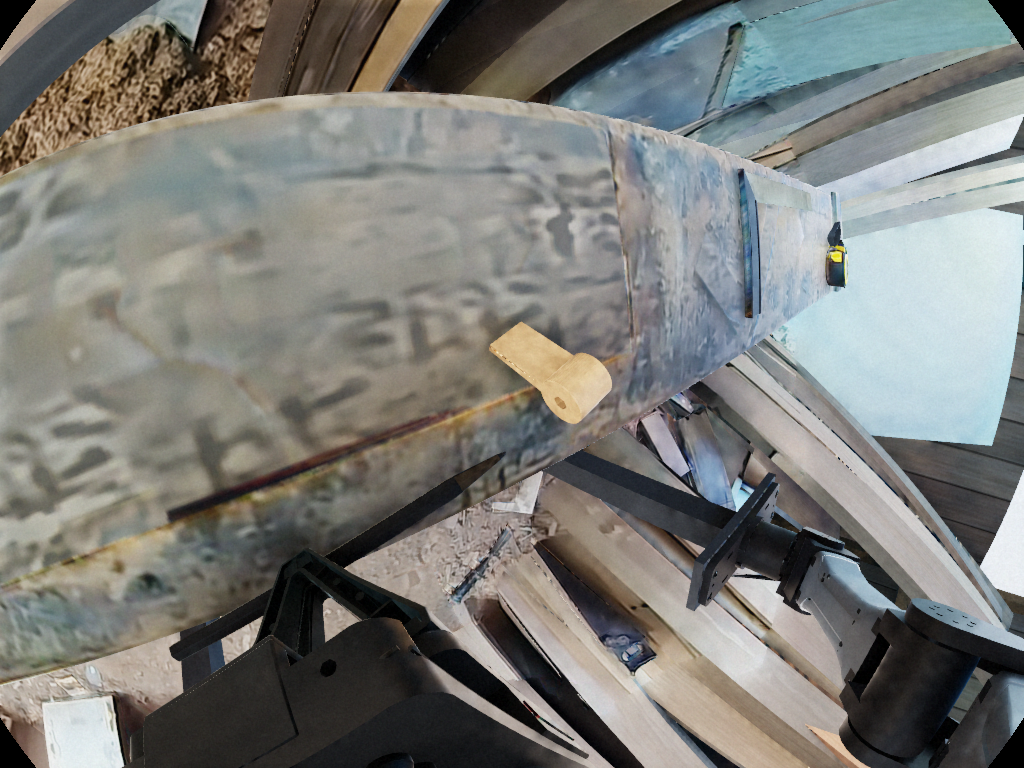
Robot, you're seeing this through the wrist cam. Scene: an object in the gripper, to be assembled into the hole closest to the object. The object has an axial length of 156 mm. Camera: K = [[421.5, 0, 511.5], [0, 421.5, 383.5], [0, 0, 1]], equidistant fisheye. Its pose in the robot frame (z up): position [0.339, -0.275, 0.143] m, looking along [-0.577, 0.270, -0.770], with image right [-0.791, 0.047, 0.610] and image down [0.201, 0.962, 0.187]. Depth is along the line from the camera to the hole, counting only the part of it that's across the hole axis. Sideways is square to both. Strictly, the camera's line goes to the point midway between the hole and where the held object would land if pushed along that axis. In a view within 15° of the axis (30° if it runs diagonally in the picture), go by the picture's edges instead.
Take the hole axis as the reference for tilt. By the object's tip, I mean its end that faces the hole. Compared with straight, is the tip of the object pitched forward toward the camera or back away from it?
The tip is pitched forward toward the camera.
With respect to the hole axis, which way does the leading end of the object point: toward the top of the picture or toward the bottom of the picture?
Down
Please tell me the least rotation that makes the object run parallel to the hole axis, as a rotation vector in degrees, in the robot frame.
[4, -9, 2]
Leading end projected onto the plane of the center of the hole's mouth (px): (560, 402)
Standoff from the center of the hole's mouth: 29.1 mm
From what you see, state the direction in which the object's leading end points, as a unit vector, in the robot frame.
[-0.91, -0.37, 0.18]
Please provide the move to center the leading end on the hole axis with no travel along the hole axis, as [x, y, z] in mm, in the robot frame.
[-0.2, 0.4, 0.0]
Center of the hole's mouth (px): (560, 403)
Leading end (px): (505, 452)
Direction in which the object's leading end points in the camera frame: [0.81, -0.51, 0.29]
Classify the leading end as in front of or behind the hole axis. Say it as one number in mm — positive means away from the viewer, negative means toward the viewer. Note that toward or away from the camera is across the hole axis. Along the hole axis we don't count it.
-0.3
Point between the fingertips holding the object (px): (305, 573)
